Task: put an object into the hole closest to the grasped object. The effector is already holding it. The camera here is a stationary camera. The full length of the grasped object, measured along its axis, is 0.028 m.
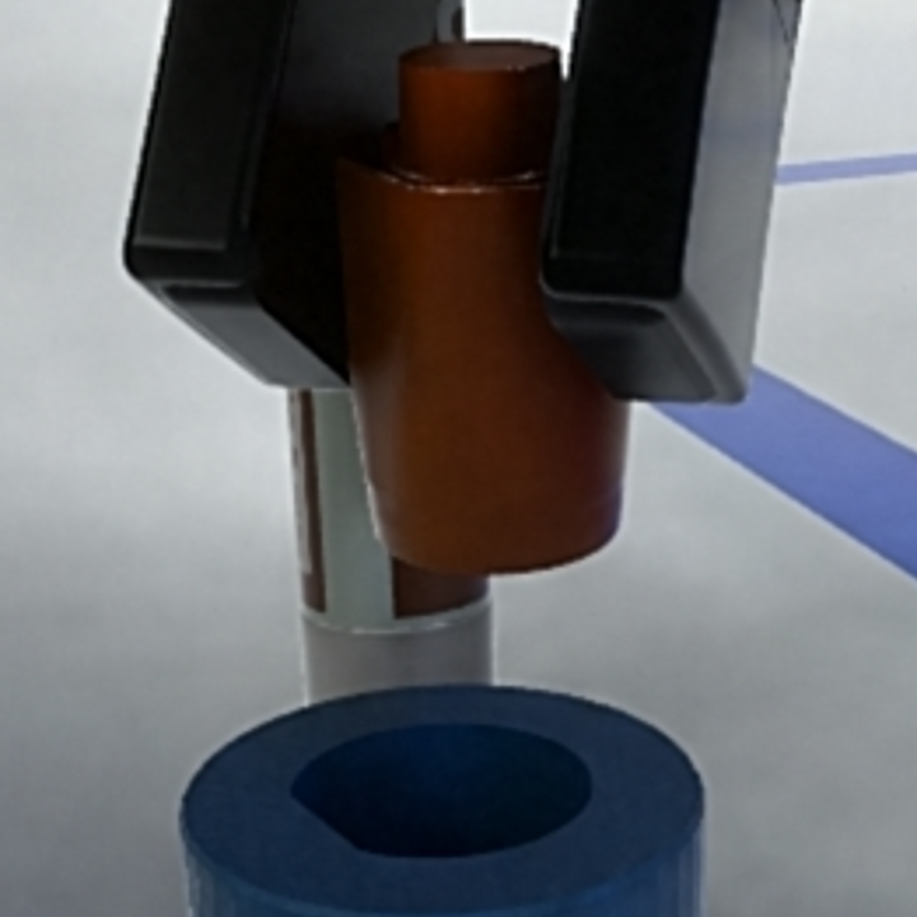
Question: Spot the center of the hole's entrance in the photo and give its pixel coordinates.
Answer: (441, 786)

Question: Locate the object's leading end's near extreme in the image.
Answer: (502, 578)

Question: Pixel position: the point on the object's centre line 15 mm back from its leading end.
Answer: (488, 285)

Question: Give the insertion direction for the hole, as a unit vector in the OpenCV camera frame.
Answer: [0.04, 0.95, 0.31]

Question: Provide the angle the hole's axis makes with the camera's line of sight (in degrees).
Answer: 64 degrees

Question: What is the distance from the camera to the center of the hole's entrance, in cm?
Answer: 13.4 cm

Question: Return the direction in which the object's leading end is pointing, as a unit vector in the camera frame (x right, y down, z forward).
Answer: [0.04, 0.92, 0.39]

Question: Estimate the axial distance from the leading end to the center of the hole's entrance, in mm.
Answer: 17.2 mm

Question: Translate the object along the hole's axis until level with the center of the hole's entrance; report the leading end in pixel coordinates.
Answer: (506, 785)

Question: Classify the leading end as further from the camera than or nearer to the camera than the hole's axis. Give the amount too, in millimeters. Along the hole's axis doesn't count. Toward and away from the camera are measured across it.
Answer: Nearer, 0.2 mm

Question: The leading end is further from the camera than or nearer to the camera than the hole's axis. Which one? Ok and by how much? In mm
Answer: Nearer, 0.2 mm

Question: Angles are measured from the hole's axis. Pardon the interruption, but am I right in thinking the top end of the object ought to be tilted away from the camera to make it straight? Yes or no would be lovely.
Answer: Yes

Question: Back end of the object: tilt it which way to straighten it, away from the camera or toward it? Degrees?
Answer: Away from the camera, 5°

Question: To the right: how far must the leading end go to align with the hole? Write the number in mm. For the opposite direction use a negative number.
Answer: -4.1

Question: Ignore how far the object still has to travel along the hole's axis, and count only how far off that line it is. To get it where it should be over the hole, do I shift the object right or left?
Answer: left
